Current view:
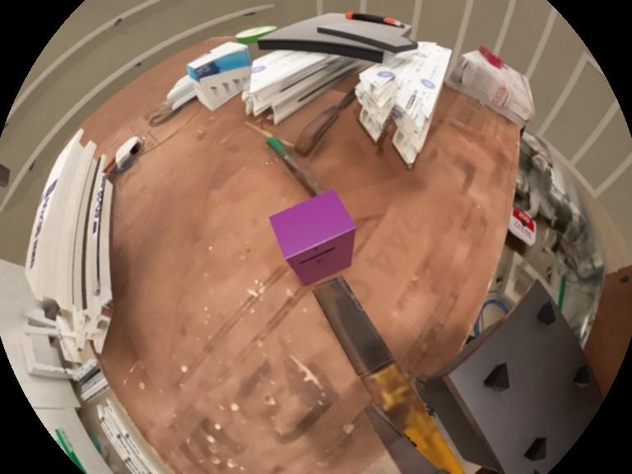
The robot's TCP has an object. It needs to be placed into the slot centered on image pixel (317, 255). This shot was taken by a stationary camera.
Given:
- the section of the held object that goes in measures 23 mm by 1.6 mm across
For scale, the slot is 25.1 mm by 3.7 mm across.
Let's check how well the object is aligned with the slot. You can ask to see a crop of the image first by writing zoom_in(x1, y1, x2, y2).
zoom_in(230, 230, 390, 390)
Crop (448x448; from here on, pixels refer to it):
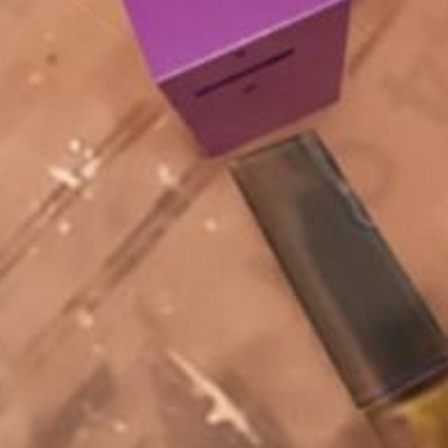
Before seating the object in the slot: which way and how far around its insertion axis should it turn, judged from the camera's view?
counterclockwise 16°
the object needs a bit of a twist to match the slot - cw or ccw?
ccw
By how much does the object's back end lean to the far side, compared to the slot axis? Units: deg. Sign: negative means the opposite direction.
-16
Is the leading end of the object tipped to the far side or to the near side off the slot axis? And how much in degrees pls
far side, 16 degrees
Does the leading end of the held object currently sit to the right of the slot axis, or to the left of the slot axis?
left
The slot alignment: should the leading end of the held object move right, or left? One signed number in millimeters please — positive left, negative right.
-1.7
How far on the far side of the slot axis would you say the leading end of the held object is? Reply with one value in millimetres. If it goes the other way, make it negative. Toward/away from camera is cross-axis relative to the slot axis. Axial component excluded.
+8.3
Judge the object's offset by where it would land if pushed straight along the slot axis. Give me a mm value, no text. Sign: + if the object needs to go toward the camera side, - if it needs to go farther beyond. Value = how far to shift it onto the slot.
8.3
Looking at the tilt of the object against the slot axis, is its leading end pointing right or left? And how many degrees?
left, 4 degrees
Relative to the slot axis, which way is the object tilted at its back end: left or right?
right
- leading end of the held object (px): [270, 145]
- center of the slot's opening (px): [245, 73]
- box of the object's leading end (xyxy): [226, 127, 313, 163]
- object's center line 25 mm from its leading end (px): [321, 233]
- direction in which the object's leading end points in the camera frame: [-0.41, -0.65, 0.64]
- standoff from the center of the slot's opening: 16.0 mm
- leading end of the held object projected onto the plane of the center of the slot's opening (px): [243, 86]
